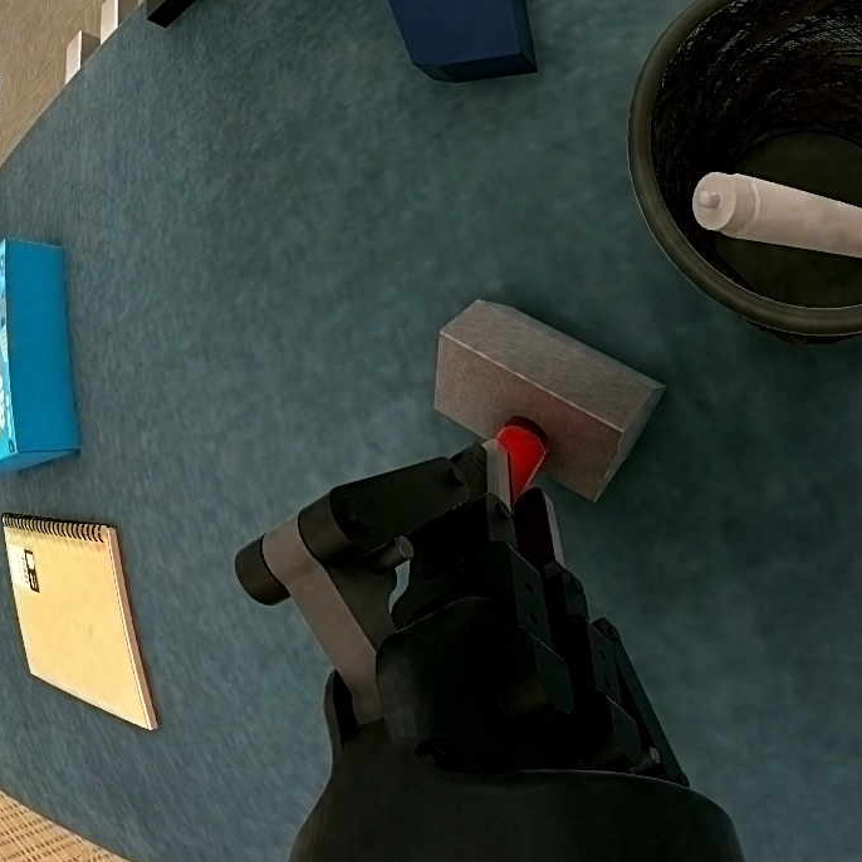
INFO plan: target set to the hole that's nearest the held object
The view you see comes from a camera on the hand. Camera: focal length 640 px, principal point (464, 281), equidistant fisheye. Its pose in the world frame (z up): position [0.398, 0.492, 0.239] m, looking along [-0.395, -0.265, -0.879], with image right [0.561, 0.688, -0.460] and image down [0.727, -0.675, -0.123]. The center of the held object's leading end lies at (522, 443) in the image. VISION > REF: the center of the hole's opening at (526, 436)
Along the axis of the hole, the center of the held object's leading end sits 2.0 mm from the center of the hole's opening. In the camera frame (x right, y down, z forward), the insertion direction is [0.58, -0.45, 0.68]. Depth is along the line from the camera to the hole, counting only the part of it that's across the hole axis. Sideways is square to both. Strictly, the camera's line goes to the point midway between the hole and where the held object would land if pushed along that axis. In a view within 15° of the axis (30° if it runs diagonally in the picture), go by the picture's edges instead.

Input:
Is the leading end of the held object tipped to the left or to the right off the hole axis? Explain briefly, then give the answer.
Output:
Leading end at (522, 443)
10 mm back along its center line: (509, 463)
If it were straight, that would be at (507, 461)
The difference has a component of 3.1 px to the right
At about 2.95 px/mm, that's 3.1 / 2.95 = 1.1 mm
Its rear end leans asin(1.1 / 10) = 6° that way, so its leading end points to the left
Final answer: left

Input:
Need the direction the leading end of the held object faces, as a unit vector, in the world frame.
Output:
[-0.37, 0.49, -0.79]

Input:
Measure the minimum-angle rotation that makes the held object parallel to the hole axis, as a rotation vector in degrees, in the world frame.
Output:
[1, -5, -4]
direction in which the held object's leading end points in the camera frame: [0.49, -0.50, 0.71]
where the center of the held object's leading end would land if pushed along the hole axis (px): (525, 439)
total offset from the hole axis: 1.8 mm
